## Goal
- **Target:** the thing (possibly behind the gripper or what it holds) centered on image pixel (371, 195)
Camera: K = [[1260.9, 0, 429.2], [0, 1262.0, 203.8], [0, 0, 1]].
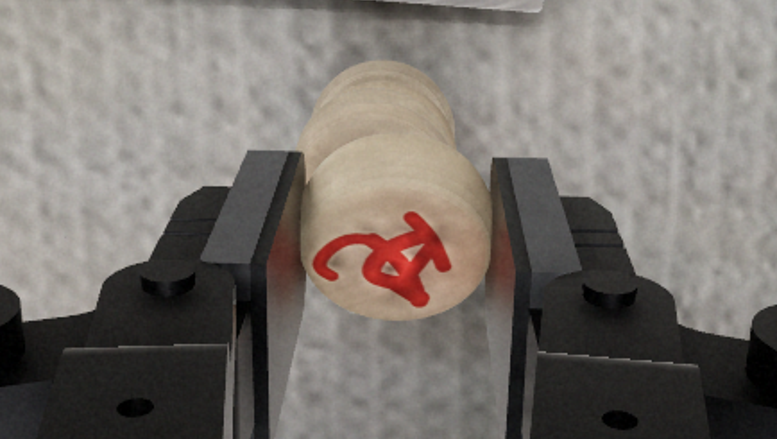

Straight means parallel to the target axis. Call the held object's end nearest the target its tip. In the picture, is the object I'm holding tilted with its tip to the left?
Yes
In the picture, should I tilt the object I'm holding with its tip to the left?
No
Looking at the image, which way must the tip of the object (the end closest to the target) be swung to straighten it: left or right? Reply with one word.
right
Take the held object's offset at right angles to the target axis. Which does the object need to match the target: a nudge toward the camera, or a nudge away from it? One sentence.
It needs a nudge away from the camera.
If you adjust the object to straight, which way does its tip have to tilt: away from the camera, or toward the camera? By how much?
Away from the camera, 24 degrees
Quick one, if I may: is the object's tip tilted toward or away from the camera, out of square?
Toward
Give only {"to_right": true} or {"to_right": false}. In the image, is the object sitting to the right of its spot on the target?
{"to_right": true}
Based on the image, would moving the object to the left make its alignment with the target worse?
No
